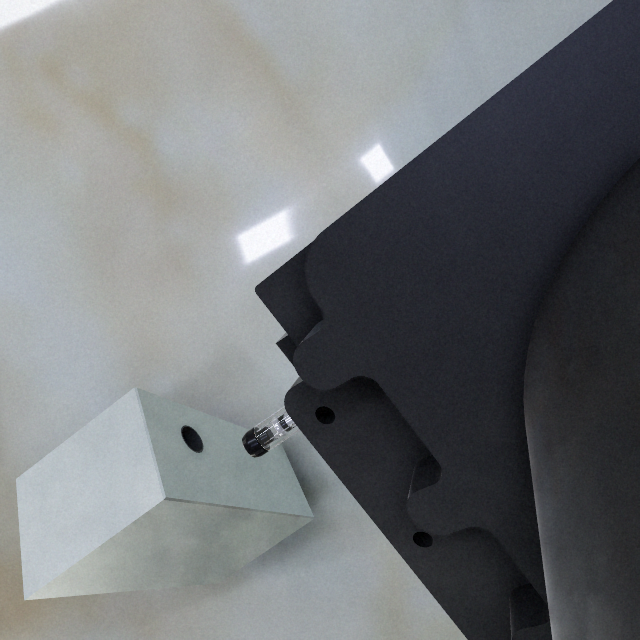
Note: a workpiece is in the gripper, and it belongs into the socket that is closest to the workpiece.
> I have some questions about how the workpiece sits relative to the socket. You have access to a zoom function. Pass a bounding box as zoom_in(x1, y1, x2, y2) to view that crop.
zoom_in(130, 380, 310, 560)
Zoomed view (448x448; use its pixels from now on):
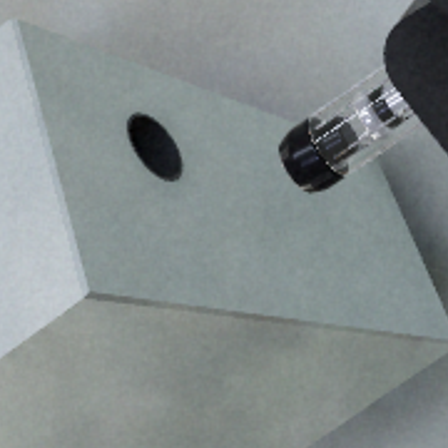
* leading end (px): (296, 167)
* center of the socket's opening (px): (155, 146)
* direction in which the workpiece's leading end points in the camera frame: [-0.81, 0.57, 0.11]
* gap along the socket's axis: 16.7 mm
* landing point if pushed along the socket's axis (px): (192, 242)
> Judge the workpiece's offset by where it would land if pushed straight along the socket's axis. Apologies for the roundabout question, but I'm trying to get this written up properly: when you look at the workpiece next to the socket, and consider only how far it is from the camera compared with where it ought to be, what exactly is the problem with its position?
It's too close to the camera
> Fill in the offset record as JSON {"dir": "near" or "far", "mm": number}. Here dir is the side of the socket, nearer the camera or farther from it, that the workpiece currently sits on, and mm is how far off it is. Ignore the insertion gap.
{"dir": "near", "mm": 5.9}
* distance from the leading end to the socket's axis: 13.9 mm
